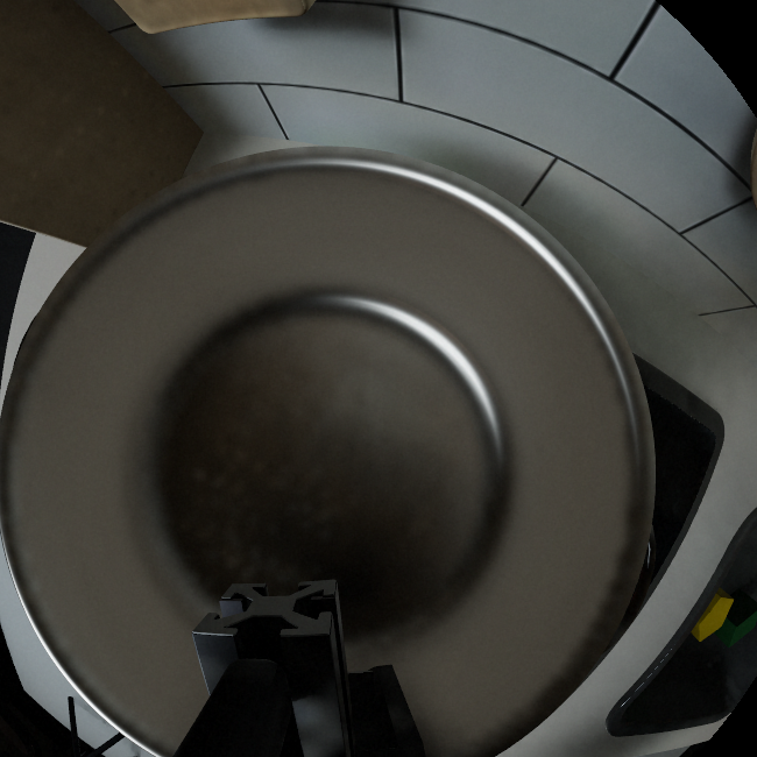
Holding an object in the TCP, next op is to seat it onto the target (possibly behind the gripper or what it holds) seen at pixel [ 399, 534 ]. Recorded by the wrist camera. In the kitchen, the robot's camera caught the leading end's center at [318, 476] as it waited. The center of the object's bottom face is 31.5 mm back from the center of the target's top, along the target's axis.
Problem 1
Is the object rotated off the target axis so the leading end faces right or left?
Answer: left
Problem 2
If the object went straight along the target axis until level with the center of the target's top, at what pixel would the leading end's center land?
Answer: [337, 450]
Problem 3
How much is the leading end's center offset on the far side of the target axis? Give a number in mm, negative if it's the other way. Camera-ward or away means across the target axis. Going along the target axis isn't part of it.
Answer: -26.7
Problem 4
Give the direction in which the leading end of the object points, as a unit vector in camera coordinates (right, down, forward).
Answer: [0.11, 0.20, 0.97]
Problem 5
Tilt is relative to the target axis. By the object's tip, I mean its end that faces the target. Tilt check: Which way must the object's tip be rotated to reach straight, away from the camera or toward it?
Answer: The tip must be rotated 17° toward the camera.
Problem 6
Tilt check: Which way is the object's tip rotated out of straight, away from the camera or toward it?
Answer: The tip is rotated 17° away from the camera.
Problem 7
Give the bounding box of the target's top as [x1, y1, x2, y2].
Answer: [97, 211, 719, 724]
